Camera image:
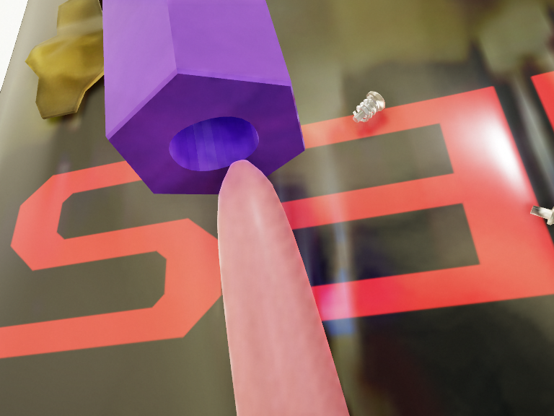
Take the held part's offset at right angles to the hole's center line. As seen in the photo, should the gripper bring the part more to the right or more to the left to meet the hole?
It should bring it more to the left.
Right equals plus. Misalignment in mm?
3 mm
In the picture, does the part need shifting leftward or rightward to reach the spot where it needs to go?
It needs shifting leftward.
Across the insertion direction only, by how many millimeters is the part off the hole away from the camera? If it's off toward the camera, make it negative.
-2 mm
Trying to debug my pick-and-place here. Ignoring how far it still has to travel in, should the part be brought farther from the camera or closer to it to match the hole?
Farther
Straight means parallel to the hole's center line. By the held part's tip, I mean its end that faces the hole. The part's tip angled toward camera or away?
toward
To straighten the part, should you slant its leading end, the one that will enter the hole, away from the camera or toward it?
away
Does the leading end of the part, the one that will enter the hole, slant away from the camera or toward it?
toward
